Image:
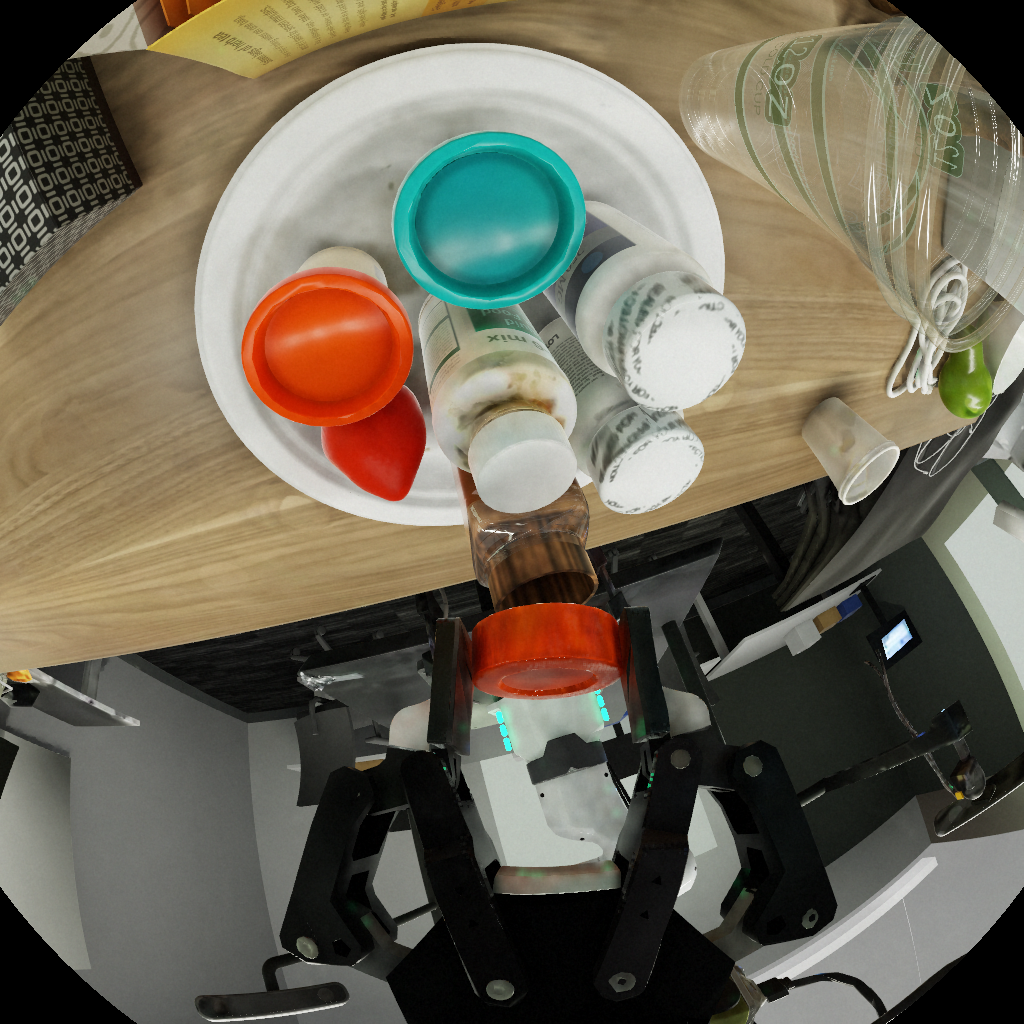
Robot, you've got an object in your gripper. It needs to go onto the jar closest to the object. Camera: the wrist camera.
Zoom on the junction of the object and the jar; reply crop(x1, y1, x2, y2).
crop(380, 460, 690, 770)
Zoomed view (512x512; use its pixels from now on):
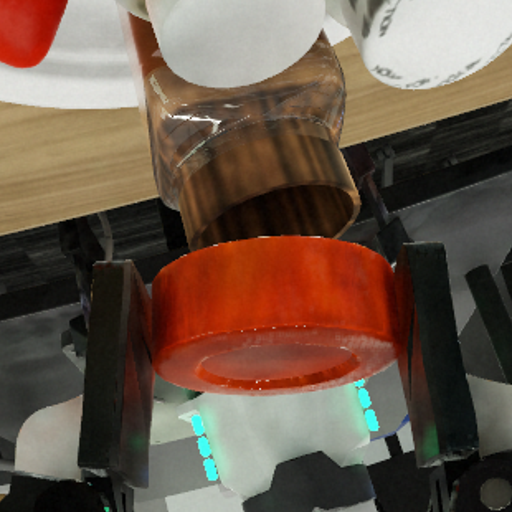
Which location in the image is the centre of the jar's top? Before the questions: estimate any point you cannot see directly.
(277,231)
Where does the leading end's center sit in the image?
(272,288)
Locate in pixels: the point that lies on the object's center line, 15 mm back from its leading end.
(277,367)
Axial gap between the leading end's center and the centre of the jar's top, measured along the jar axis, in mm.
16.6 mm
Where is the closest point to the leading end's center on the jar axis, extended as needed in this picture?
(301,302)
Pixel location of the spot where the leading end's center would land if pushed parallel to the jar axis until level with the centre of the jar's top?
(248,212)
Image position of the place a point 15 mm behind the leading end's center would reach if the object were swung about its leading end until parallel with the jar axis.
(296,363)
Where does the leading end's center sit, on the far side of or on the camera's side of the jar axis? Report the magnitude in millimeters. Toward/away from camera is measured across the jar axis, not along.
camera's side, 12.1 mm
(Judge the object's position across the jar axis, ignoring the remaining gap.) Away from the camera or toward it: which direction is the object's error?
Toward the camera.
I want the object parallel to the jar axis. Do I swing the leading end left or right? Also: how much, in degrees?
left, 13 degrees
